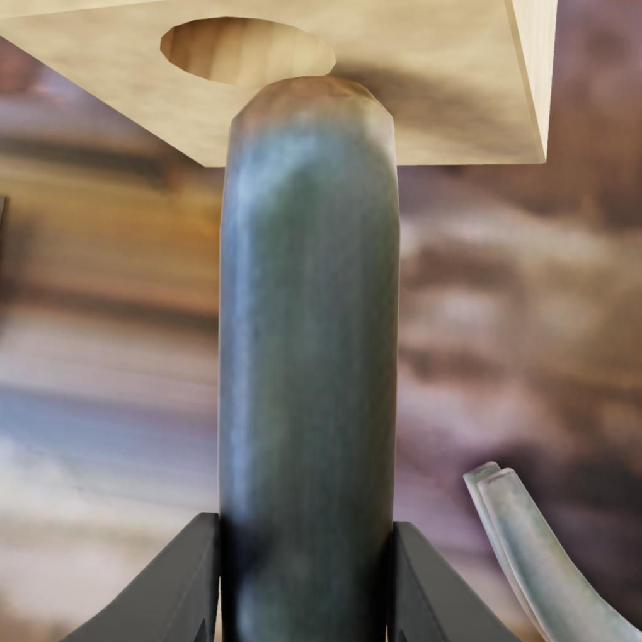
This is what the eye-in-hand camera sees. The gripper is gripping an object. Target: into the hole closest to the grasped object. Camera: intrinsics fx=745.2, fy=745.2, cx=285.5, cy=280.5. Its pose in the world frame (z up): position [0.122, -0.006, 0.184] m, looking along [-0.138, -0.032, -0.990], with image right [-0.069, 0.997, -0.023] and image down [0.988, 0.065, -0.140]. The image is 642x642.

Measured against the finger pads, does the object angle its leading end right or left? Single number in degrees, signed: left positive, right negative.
+1.2
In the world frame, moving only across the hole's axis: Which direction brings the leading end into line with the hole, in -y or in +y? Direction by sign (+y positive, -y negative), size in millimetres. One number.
-11
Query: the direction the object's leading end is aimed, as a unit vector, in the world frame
[-1.00, -0.05, -0.03]
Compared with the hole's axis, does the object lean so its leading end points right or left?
left
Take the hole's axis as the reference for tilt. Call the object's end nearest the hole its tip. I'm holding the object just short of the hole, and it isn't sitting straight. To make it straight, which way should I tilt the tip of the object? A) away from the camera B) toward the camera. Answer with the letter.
B
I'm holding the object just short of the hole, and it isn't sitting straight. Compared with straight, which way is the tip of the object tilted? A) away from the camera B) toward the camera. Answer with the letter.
A
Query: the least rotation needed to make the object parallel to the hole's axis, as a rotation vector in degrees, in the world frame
[0, 2, -5]
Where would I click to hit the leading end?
(310, 97)
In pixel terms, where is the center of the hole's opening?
(247, 55)
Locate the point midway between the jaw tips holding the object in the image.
(303, 550)
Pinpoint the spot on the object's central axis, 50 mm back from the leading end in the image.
(306, 411)
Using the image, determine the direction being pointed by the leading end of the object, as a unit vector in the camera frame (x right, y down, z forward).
[0.02, -0.99, 0.17]
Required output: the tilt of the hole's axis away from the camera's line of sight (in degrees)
65.9°
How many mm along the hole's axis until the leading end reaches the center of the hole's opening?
6 mm
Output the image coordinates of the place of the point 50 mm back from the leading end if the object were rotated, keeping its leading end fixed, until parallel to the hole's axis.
(274, 408)
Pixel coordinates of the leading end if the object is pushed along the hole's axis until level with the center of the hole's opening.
(314, 63)
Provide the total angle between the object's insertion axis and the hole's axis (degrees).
5.7°
